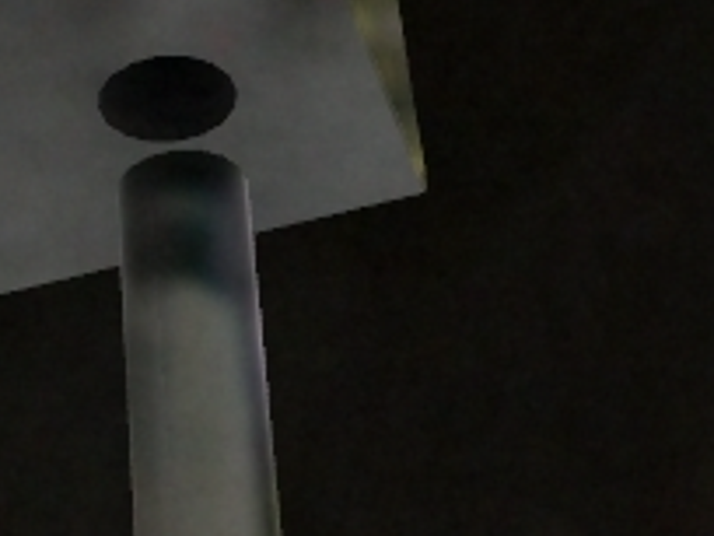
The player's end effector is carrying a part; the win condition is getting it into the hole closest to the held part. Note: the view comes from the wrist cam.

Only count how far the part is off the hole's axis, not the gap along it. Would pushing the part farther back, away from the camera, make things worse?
Yes
